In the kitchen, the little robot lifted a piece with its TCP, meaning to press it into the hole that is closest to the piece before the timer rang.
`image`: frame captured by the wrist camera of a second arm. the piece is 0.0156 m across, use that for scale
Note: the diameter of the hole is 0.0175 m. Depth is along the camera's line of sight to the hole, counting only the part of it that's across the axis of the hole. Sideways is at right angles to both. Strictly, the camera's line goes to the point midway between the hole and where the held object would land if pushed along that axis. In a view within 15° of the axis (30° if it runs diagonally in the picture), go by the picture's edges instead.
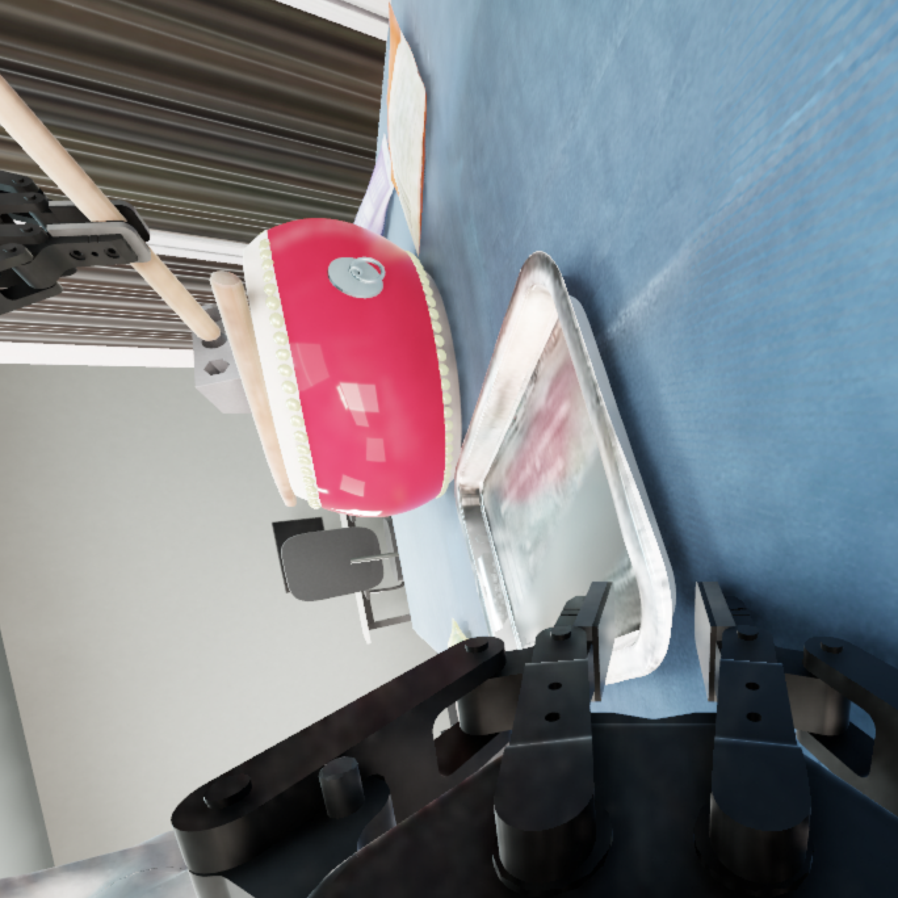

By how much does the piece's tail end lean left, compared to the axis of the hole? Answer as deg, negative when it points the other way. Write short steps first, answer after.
Leading end at (212, 336)
50 mm back along its center line: (158, 276)
If it were straight, that would be at (158, 277)
The difference has a component of 0.5 px right
At about 1.68 px/mm, that's 0.5 / 1.68 = 0.3 mm
Its tail end leans asin(0.3 / 50) = 0° that way
Final answer: 0
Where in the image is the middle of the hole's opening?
(214, 340)
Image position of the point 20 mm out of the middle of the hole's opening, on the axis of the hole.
(194, 318)
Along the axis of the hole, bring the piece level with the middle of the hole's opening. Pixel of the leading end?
(213, 337)
